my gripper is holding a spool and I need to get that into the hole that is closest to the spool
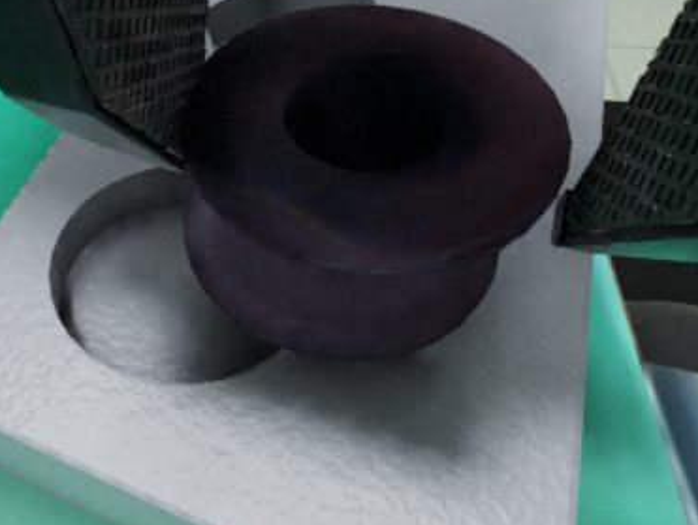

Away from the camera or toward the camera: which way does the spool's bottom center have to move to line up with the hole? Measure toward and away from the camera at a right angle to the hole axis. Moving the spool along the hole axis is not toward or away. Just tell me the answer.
away
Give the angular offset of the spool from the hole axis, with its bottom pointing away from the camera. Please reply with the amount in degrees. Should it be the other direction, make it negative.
1
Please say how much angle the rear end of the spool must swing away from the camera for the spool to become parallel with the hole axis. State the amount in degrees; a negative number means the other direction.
1
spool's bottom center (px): (330,225)
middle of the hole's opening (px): (179,261)
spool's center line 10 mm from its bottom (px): (352,163)
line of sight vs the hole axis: 36°
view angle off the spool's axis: 40°
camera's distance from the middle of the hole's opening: 8.4 cm
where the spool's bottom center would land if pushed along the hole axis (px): (310,286)
